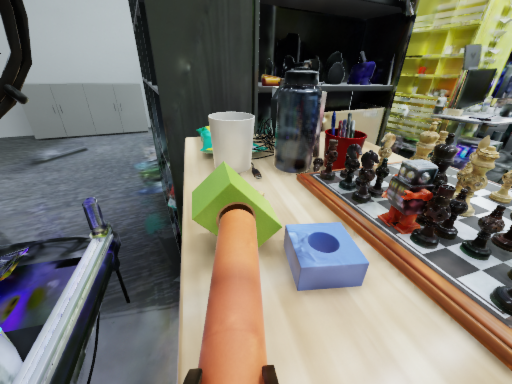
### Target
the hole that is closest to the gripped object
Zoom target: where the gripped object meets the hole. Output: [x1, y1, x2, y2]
[120, 144, 360, 384]
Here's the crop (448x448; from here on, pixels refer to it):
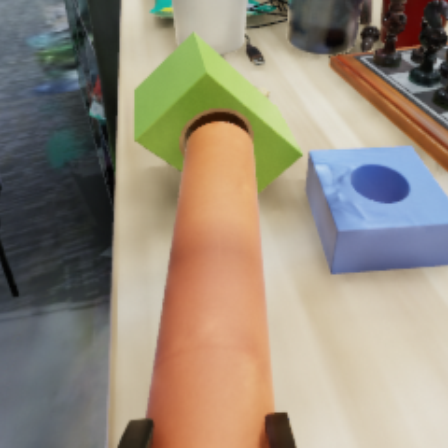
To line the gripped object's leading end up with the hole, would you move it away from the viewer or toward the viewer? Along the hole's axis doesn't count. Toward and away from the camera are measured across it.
Away
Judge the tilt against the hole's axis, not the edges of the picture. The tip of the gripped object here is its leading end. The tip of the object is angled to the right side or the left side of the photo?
It is angled to the right side.
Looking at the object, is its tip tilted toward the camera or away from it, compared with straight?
away
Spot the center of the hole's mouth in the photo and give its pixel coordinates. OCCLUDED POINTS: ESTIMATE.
(217, 140)
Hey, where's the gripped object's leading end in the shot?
(219, 149)
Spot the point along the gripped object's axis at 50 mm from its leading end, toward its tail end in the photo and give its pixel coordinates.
(217, 216)
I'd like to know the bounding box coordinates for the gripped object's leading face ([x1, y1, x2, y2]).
[185, 121, 253, 176]
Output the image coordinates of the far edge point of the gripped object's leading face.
(227, 176)
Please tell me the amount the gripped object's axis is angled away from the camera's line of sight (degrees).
35.9°
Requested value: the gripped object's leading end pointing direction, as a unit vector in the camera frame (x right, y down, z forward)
[-0.05, -0.47, 0.88]
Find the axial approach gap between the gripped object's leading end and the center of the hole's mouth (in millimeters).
26.3 mm
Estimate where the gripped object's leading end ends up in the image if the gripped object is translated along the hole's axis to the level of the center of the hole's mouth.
(212, 124)
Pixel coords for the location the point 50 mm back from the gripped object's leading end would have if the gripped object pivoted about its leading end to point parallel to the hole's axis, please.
(238, 215)
